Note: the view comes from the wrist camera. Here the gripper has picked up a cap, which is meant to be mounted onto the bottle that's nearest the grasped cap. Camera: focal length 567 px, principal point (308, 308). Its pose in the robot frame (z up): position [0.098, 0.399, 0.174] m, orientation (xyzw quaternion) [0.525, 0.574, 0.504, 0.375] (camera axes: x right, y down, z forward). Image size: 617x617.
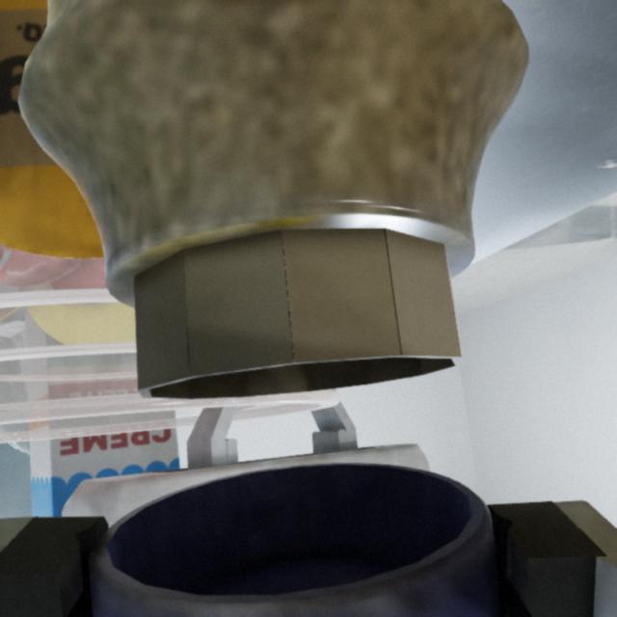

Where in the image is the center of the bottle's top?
(303, 381)
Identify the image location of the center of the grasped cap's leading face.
(291, 510)
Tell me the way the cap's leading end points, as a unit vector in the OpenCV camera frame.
[-0.10, -1.00, 0.03]
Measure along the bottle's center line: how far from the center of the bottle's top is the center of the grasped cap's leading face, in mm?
19.1 mm
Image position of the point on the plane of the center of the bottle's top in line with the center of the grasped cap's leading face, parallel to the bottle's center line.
(280, 383)
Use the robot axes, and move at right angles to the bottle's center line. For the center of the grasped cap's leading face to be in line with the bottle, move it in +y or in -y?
+y
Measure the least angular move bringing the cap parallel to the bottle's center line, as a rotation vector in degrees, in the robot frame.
[2, -10, 0]
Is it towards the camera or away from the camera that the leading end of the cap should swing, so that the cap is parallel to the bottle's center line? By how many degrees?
11° away
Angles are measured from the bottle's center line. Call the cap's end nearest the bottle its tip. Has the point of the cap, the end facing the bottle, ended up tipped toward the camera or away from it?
Toward the camera
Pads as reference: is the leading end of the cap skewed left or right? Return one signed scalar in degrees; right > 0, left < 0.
-4
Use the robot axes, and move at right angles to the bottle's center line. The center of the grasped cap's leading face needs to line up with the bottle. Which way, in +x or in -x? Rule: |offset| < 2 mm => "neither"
neither
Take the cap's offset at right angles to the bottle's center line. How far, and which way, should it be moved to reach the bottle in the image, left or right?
3.6 mm right
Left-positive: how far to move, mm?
-3.6 mm
